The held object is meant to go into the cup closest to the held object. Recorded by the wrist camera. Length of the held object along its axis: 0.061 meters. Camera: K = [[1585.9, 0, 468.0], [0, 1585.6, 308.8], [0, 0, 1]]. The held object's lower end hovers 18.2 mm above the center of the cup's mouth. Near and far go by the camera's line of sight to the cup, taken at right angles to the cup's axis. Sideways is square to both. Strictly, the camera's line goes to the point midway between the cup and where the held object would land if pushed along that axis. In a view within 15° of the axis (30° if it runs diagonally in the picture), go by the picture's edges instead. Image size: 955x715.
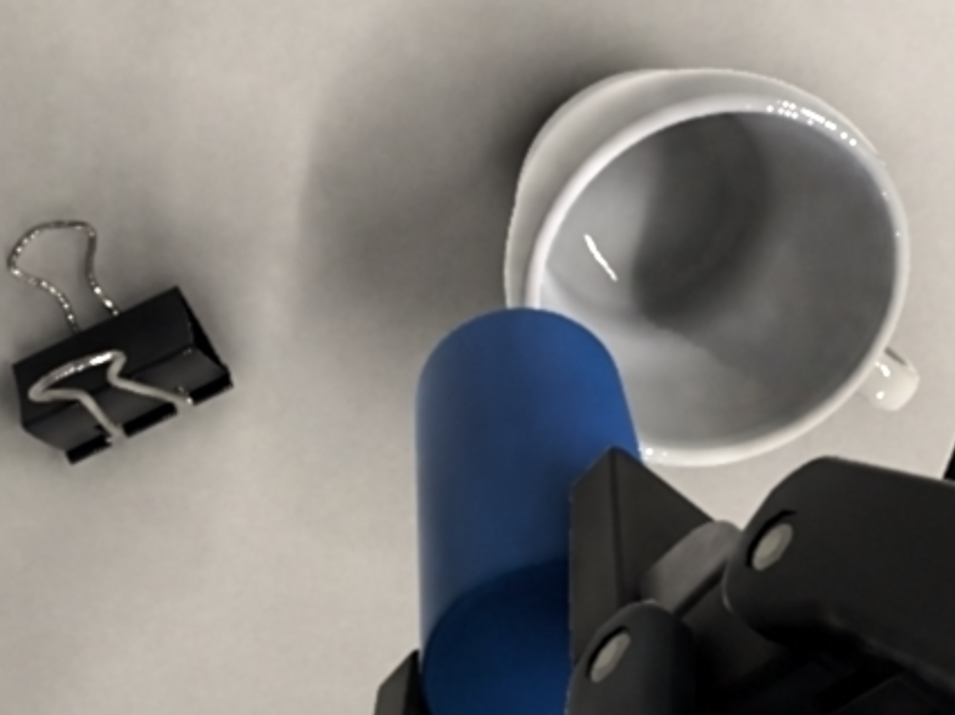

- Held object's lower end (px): [518, 400]
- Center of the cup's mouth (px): [718, 290]
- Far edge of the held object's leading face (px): [567, 476]
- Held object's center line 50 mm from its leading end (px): [549, 614]
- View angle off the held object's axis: 29°
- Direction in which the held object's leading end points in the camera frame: [-0.04, -0.43, 0.90]
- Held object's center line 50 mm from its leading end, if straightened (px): [606, 601]

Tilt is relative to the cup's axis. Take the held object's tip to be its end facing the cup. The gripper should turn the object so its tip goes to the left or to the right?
So the tip goes to the left.

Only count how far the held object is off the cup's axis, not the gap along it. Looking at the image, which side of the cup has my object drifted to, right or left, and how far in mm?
Left, 33.2 mm
